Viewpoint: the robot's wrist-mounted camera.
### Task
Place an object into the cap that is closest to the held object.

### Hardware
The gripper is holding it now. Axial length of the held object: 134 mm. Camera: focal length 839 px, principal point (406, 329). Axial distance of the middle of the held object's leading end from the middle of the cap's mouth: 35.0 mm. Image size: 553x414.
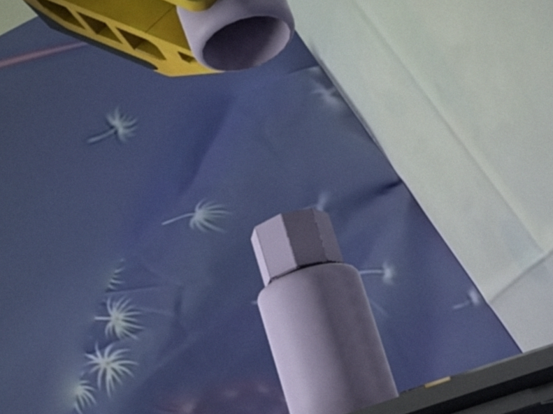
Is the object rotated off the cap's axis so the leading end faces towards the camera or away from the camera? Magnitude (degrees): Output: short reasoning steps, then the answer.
If it were straight, the object would be seen about 71° from end-on
It's seen about 70° from end-on
Its back end leans 71 - 70 = 1° towards the camera, so its leading end points away from the camera
Final answer: 1° away
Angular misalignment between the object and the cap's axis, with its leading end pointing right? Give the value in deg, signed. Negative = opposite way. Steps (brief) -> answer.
Leading end at (289, 226)
30 mm back along its center line: (331, 362)
If it were straight, that would be at (339, 359)
The difference has a component of 8.6 px left
At about 4.99 px/mm, that's 8.6 / 4.99 = 1.7 mm
Its back end leans asin(1.7 / 30) = 3° that way, so its leading end points right
Final answer: +3
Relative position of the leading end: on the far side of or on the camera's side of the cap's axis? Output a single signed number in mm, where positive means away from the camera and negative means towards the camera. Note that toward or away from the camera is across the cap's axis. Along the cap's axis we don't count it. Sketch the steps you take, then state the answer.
Leading end at (289, 226), cap at (246, 44)
Gap along the axis ≈ 35.0 mm
Pushed straight in, it lands at (234, 79)
Its miss has a component of 29.1 px away from the camera
Scale that way ≈ 2.52 px/mm
Offset = 29.1 / 2.52 = 11.5 mm
Final answer: +11.5
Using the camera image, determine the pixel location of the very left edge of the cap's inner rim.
(202, 59)
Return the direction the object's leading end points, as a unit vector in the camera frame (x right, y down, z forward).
[-0.30, -0.93, 0.19]
